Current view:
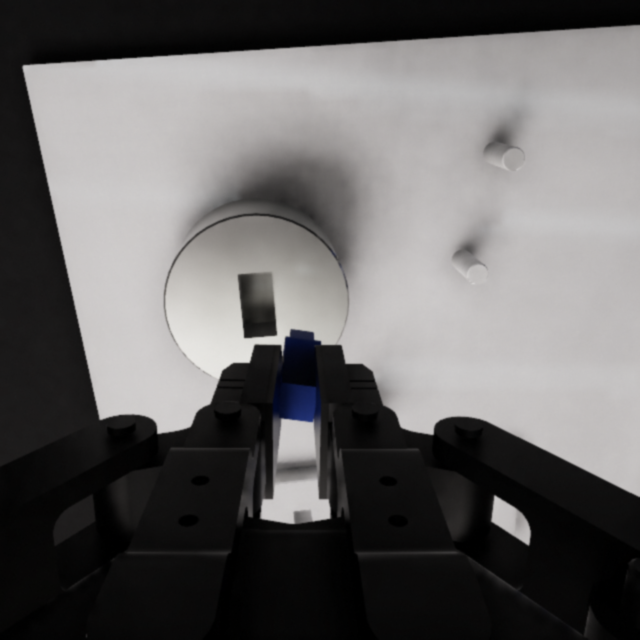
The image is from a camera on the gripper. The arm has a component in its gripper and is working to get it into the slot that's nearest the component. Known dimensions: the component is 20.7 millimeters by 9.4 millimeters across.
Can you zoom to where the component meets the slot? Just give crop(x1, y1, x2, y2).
crop(180, 230, 390, 440)
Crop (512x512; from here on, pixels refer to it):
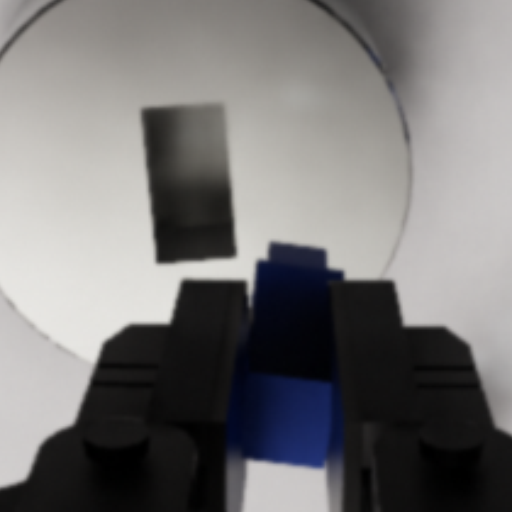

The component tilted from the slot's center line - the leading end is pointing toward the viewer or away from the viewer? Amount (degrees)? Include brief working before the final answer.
If it were straight, the component would be seen about 25° from end-on
It's seen about 23° from end-on
Its tail end leans 25 - 23 = 2° toward the viewer, so its leading end points away from the viewer
Answer: away, 2 degrees

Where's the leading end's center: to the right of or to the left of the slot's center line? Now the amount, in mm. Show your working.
Leading end at (286, 317), slot at (189, 184)
Gap along the axis ≈ 34.8 mm
Pushed straight in, it lands at (270, 210)
Its miss has a component of 78.0 px to the right
Scale that way ≈ 7.44 px/mm
Offset = 78.0 / 7.44 = 10.5 mm
Answer: right, 10.5 mm

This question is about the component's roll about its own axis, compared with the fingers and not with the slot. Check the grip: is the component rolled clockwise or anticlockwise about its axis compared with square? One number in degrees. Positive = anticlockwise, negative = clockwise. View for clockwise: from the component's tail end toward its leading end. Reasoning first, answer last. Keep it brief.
Across its leading end, its midline runs from (258, 314) to (314, 321)
Square in the fingers, that would run from (258, 317) to (314, 318)
So it's rolled about 8° clockwise
Answer: -8

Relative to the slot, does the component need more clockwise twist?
No.

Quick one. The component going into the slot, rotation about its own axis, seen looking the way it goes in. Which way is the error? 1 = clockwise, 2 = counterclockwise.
1

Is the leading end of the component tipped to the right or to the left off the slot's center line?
right

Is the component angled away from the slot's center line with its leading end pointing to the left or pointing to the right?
right

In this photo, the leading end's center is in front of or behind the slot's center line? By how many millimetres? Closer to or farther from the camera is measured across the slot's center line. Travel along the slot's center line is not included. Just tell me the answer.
behind, 4.7 mm

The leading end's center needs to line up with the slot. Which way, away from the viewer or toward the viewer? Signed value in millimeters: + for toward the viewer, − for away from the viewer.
4.7
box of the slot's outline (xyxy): [140, 101, 237, 264]
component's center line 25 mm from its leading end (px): (286, 416)
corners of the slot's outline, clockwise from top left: (140, 108), (224, 101), (237, 257), (156, 264)
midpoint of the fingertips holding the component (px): (287, 394)
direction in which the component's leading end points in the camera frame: [-0.04, -0.33, 0.94]
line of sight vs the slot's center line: 20 degrees
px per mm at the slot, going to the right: 7.5
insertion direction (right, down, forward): [-0.10, -0.36, 0.93]
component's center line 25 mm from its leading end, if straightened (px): (302, 423)
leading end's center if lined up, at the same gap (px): (191, 288)
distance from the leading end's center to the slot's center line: 11.5 mm
